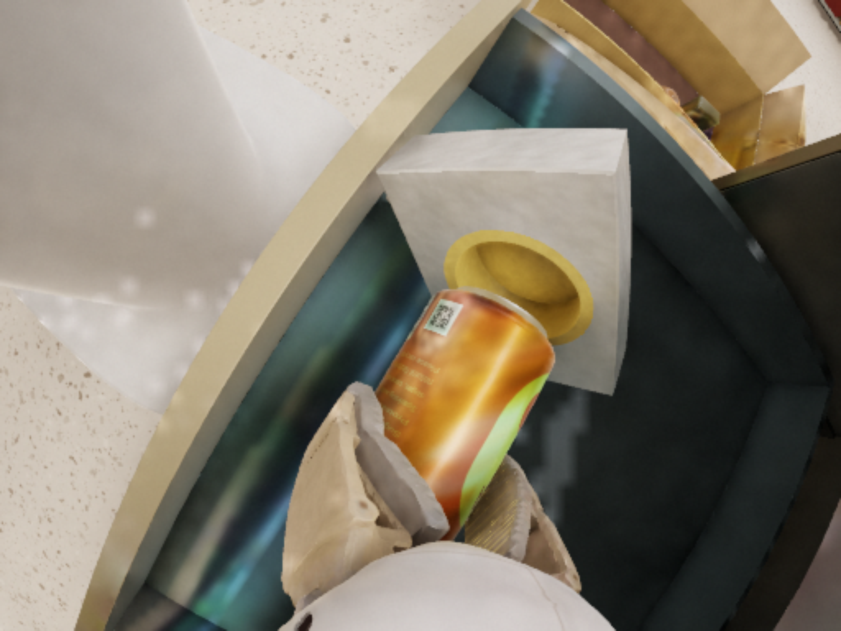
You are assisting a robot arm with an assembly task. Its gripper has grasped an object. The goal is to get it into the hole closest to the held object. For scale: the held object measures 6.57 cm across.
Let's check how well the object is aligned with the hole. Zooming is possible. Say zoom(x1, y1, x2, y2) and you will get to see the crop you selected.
zoom(340, 110, 710, 480)
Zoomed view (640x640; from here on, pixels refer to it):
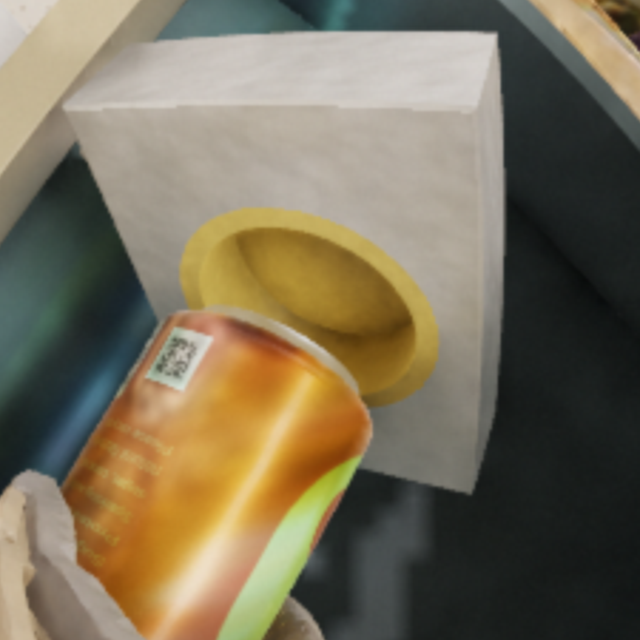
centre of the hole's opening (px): [304, 319]
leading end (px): [280, 354]
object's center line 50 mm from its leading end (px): [190, 514]
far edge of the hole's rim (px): [274, 376]
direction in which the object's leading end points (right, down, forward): [0.51, -0.84, 0.19]
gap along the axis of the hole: 14.5 mm
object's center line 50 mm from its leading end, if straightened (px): [200, 505]
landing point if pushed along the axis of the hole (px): [298, 317]
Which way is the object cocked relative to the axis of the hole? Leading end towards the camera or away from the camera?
towards
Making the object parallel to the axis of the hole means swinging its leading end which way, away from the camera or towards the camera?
away
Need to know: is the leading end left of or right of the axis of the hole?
left
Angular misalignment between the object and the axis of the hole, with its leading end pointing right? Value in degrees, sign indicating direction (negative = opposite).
1.4
